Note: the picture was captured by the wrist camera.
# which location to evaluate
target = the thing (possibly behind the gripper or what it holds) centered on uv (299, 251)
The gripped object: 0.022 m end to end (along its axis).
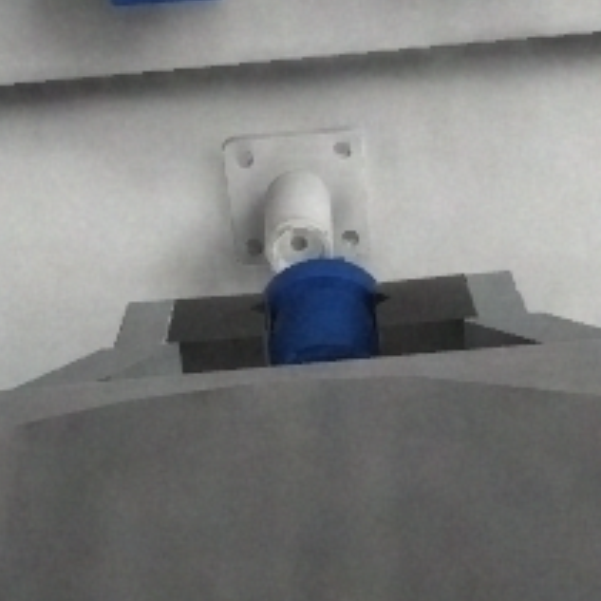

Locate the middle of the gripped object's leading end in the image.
[322, 306]
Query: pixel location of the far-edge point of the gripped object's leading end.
[324, 355]
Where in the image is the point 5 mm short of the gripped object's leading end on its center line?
[324, 335]
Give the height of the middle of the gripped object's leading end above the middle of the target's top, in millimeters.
21.7 mm
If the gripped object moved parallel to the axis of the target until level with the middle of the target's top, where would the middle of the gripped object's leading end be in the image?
[317, 219]
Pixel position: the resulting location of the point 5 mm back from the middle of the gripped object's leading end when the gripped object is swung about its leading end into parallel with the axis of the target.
[323, 329]
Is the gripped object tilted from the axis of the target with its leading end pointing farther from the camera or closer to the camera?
closer
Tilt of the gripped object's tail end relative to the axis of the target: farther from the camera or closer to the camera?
farther
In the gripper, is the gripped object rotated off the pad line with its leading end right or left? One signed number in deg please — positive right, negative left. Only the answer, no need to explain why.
0.0
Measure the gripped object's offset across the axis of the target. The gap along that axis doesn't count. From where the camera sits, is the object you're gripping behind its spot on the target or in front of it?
In front
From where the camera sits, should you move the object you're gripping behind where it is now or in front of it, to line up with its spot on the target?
Behind
